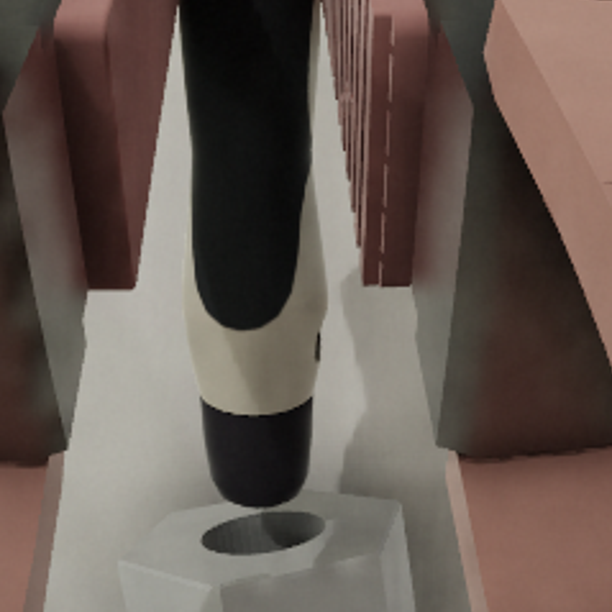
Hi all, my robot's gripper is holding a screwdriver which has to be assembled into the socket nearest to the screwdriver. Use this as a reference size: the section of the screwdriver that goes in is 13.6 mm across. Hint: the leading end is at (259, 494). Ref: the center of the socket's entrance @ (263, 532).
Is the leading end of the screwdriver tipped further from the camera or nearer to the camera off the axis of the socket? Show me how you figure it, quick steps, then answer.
If it were straight, the screwdriver would be seen about 73° from end-on
It's seen about 57° from end-on
Its tail end leans 73 - 57 = 16° nearer to the camera, so its leading end points further from the camera
Final answer: Further
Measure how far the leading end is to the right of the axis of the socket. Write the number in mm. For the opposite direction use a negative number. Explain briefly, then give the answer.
Leading end at (259, 494), socket at (263, 532)
Gap along the axis ≈ 5.7 mm
Pushed straight in, it lands at (266, 536)
Its miss has a component of 2.3 px to the right
Scale that way ≈ 8.08 px/mm
Offset = 2.3 / 8.08 = 0.3 mm
Final answer: 0.3
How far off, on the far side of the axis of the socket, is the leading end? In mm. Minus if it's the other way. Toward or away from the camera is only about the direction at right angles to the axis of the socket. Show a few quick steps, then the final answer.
Leading end at (259, 494), socket at (263, 532)
Gap along the axis ≈ 5.7 mm
Pushed straight in, it lands at (266, 536)
Its miss has a component of 4.9 px nearer to the camera
Scale that way ≈ 2.54 px/mm
Offset = 4.9 / 2.54 = 1.9 mm
Final answer: -1.9
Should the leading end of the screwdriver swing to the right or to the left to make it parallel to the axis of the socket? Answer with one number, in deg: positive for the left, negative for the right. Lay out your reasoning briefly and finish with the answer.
Leading end at (259, 494)
50 mm back along its center line: (250, 93)
If it were straight, that would be at (202, 92)
The difference has a component of 45.4 px to the right
At about 8.72 px/mm, that's 45.4 / 8.72 = 5.2 mm
Its tail end leans asin(5.2 / 50) = 6° that way, so its leading end points to the left
Final answer: -6
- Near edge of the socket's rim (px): (266, 553)
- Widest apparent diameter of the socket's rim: 126 px
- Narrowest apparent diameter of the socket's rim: 40 px
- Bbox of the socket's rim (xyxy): [201, 511, 325, 555]
